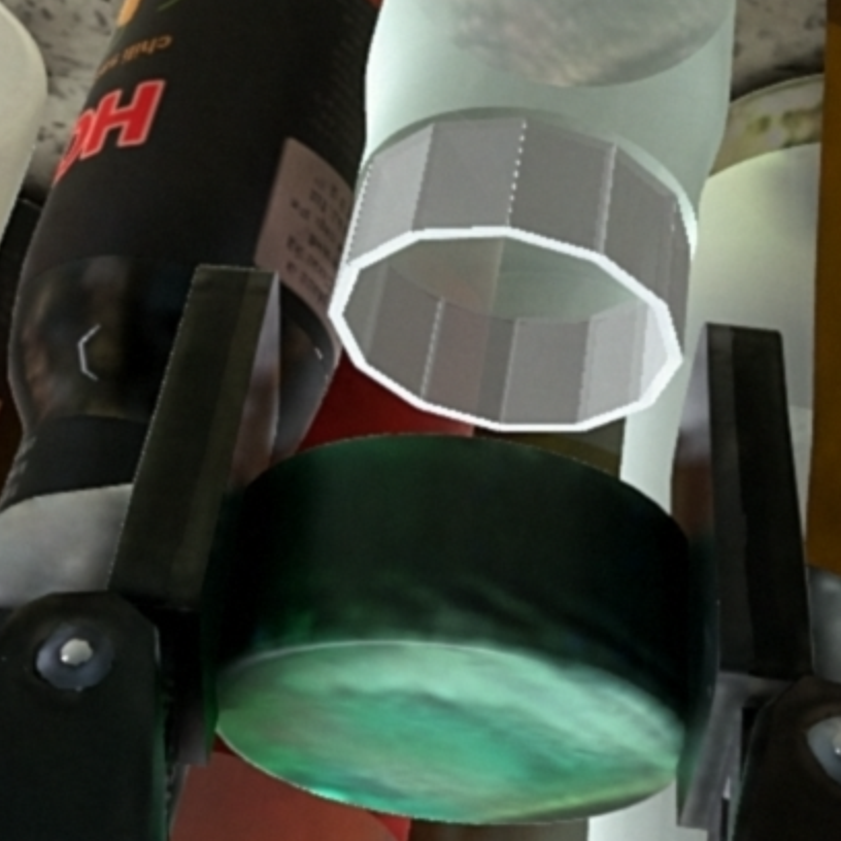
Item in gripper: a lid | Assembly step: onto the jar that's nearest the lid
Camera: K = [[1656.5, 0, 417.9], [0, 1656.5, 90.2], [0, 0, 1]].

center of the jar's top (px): (503,336)
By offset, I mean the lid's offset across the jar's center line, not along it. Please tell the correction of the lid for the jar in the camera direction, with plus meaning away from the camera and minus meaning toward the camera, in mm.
+4.3 mm
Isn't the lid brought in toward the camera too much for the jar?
Yes
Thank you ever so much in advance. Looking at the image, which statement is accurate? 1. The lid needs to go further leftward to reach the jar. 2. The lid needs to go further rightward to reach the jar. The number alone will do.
2
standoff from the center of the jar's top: 26.1 mm
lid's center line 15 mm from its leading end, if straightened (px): (433,713)
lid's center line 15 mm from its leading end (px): (446,715)
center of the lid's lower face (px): (461,549)
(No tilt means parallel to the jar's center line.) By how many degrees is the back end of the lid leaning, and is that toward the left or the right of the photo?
4°, toward the right.
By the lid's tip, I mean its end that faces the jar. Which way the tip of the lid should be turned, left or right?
It should be turned to the right.
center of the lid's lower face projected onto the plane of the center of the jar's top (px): (501,311)
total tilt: 4 deg
